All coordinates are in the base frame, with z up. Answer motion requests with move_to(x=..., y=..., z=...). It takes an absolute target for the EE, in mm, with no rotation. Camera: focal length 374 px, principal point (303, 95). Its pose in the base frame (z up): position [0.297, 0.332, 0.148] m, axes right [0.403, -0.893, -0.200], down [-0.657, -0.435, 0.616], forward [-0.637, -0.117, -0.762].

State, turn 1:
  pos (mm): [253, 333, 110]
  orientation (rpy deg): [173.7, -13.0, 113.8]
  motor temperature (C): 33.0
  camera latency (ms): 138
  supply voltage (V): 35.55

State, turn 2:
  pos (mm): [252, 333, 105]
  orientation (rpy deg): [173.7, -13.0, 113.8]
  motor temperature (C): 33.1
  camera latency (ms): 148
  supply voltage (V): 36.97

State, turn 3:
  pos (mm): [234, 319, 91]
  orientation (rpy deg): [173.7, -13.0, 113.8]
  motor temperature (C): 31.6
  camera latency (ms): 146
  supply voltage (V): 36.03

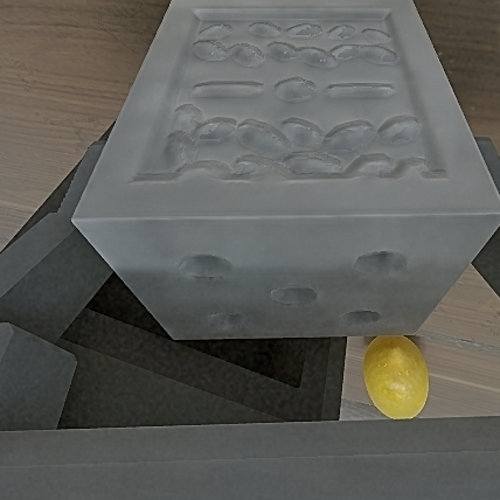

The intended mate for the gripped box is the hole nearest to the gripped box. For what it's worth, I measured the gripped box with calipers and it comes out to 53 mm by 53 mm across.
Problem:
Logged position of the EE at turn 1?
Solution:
[253, 333, 110]

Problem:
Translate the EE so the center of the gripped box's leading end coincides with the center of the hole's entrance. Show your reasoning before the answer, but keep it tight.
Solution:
Now at [234, 319, 91]
Move by [-15, 14, 1]
x: 234 - 15 = 219
y: 319 + 14 = 333
z: 91 + 1 = 92
Final answer: move_to(x=219, y=333, z=92)

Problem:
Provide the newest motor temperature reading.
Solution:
31.6 C

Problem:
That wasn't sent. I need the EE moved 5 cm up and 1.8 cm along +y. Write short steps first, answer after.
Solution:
Now at [234, 319, 91]
Move by [0, 18, 50]
x: 234 + 0 = 234
y: 319 + 18 = 337
z: 91 + 50 = 141
Final answer: move_to(x=234, y=337, z=141)
